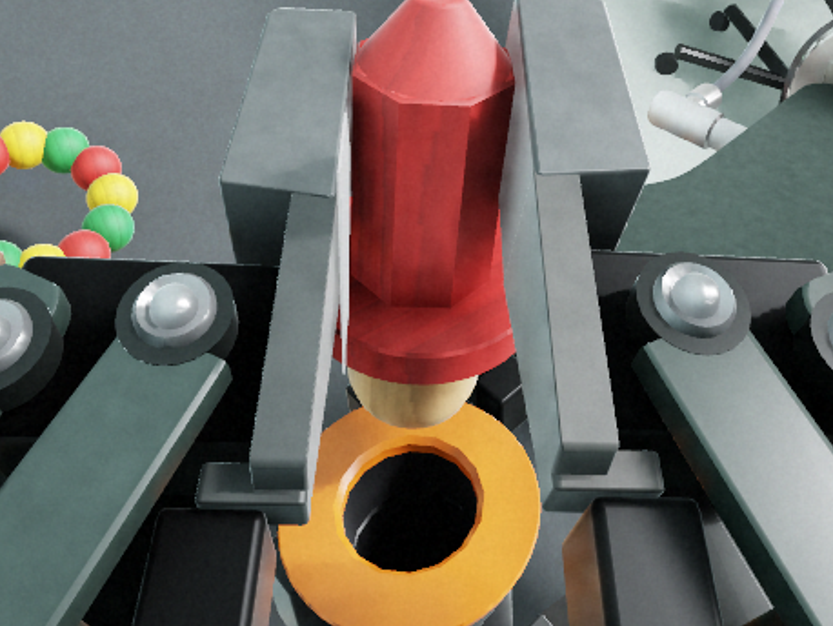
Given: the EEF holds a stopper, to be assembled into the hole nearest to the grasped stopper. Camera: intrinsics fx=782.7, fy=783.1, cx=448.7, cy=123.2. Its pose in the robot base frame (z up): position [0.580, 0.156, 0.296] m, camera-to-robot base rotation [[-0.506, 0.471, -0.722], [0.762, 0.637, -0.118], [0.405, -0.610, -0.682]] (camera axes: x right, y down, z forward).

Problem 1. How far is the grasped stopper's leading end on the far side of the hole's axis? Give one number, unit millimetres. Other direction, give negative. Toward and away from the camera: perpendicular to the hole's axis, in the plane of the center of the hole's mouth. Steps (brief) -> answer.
Leading end at [412, 380], hole at [408, 499]
Gap along the axis ≈ 8.9 mm
Pushed straight in, it lands at [418, 433]
Its miss has a component of 63.3 px away from the camera
Scale that way ≈ 7.97 px/mm
Offset = 63.3 / 7.97 = 7.9 mm
Answer: 7.9
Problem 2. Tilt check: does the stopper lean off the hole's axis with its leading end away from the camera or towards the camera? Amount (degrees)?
3° away
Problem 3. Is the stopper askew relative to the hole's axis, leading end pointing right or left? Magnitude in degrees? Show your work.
Leading end at [412, 380]
30 mm back along its center line: [427, 156]
If it were straight, that would be at [383, 150]
The difference has a component of 42.7 px right
At about 11.26 px/mm, that's 42.7 / 11.26 = 3.8 mm
Its rear end leans asin(3.8 / 30) = 7° that way, so its leading end points left
Answer: 7° left
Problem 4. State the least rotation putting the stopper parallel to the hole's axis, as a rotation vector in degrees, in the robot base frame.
[8, 2, 1]
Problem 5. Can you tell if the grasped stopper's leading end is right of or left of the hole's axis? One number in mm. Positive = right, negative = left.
2.0
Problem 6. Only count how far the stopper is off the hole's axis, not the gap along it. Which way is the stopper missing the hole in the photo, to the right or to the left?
It's missing it to the right.
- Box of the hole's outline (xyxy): [338, 439, 478, 569]
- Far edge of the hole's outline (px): [401, 440]
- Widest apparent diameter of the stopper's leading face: 122 px
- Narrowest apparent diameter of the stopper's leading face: 100 px
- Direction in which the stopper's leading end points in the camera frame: [-0.07, 0.84, 0.54]
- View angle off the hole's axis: 34°
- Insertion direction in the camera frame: [0.06, 0.85, 0.52]
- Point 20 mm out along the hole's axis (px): [390, 368]
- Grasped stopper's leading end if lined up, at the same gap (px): [401, 445]
